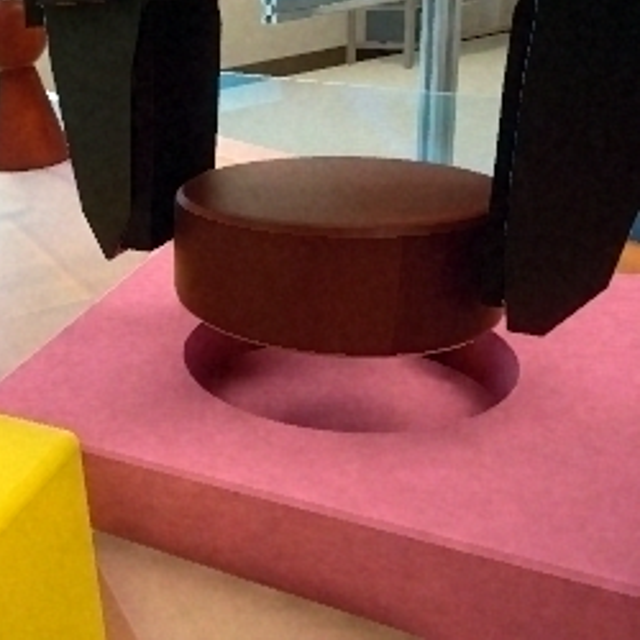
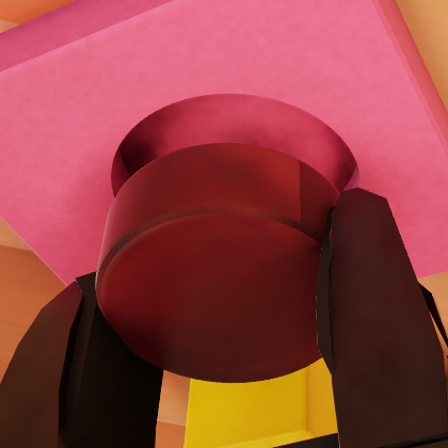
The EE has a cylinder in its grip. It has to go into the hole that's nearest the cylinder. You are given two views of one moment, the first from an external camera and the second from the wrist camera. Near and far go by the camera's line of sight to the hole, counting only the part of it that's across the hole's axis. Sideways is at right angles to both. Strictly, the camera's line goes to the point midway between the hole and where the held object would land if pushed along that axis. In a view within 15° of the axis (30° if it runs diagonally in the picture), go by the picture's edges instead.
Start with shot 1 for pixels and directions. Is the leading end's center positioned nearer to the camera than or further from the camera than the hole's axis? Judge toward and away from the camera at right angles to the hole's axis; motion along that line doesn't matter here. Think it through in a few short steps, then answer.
Shot 1: leading end at (326, 297), hole at (336, 349)
Shot 2: leading end at (230, 233), hole at (234, 189)
Let g be the gap along the axis, d the offset away from shot 1's camera, and s the offset to the right in shot 1
s ≈ -1.4 mm
In shot 1 it looks 7.3 mm out along the axis: 0.89 g + 0.46 d = 7.3
In shot 2 it looks 7.6 mm out along the axis: 0.72 g - 0.51 d - 0.47 s = 7.6
Solving: g = 8.8 mm, d = -1.2 mm
Answer: nearer

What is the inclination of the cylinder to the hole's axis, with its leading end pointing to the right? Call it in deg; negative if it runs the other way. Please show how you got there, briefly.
Leading end at (326, 297)
10 mm back along its center line: (330, 230)
If it were straight, that would be at (325, 231)
The difference has a component of 4.9 px to the right
At about 7.94 px/mm, that's 4.9 / 7.94 = 0.6 mm
Its rear end leans asin(0.6 / 10) = 3° that way, so its leading end points to the left
Answer: -3

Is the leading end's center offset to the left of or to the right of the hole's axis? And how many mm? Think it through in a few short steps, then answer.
Leading end at (326, 297), hole at (336, 349)
Gap along the axis ≈ 8.8 mm
Pushed straight in, it lands at (326, 352)
Its miss has a component of 10.6 px to the left
Scale that way ≈ 7.48 px/mm
Offset = 10.6 / 7.48 = 1.4 mm
Answer: 1.4 mm left

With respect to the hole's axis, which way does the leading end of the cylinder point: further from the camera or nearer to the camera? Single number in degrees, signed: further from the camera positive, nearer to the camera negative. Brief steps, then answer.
If it were straight, the cylinder would be seen about 66° from end-on
It's seen about 69° from end-on
Its rear end leans 69 - 66 = 3° further from the camera, so its leading end points nearer to the camera
Answer: -3
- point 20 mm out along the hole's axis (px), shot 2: (228, 277)
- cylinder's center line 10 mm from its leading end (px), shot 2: (227, 276)
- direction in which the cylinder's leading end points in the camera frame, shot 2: [0.05, -0.66, 0.75]
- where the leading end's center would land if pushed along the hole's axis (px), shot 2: (232, 196)
